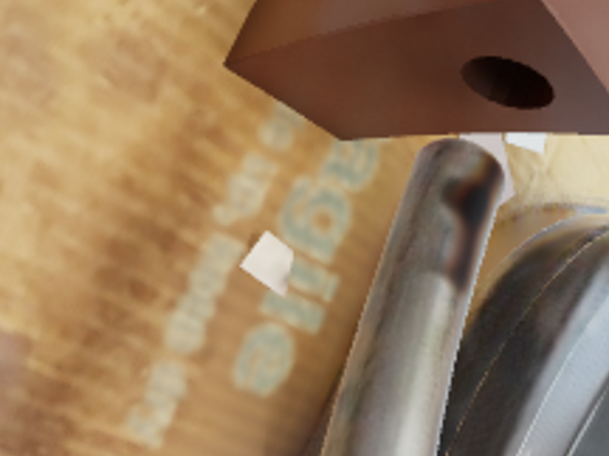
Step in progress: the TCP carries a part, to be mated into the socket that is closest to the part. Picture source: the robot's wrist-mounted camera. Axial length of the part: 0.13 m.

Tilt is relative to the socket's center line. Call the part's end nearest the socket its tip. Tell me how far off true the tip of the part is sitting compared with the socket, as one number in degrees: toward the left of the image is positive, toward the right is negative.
4°
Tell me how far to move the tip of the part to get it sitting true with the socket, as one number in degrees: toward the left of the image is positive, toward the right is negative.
-4°
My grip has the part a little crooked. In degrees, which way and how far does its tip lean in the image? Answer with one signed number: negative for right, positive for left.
4°
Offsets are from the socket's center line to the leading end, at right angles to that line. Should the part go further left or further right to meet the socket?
right
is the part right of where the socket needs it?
no
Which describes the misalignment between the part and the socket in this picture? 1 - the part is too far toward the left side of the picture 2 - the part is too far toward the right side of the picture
1
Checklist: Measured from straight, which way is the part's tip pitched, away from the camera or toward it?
The tip is pitched 16° away from the camera.
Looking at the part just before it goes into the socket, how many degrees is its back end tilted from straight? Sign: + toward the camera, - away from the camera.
+16°
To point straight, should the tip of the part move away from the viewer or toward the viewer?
toward
